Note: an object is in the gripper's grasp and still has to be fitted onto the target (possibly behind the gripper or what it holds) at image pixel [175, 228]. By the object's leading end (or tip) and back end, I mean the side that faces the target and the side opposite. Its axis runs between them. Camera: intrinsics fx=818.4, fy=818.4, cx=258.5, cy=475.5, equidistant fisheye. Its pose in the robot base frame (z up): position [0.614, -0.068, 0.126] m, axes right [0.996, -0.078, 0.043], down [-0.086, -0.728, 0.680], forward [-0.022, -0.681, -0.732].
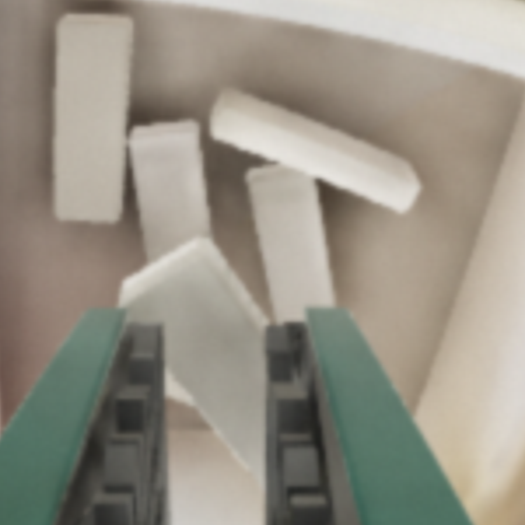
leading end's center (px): x=246, y=369
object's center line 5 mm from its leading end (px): x=247, y=396
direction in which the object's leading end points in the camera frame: [-0.04, -0.65, 0.76]
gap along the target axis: 46.3 mm
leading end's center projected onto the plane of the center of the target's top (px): x=237, y=198
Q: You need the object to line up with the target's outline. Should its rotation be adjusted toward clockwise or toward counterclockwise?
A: It should be adjusted toward clockwise.
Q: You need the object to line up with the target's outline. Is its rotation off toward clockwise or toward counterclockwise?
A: It's off toward counterclockwise.
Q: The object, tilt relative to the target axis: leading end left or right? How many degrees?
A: 0°
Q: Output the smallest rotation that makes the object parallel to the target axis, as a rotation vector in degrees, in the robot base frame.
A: [2, 0, 0]
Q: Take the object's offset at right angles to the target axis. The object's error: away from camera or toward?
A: Toward the camera.
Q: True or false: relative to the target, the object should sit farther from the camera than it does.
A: True
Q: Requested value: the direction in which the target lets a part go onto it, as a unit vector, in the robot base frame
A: [0.00, 0.00, -1.00]
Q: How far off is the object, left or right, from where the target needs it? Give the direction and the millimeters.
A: 9.5 mm right
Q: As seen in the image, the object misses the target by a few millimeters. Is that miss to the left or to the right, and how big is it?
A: To the right, 9.5 mm
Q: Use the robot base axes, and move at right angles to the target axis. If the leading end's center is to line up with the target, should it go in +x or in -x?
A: -x
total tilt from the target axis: 2°
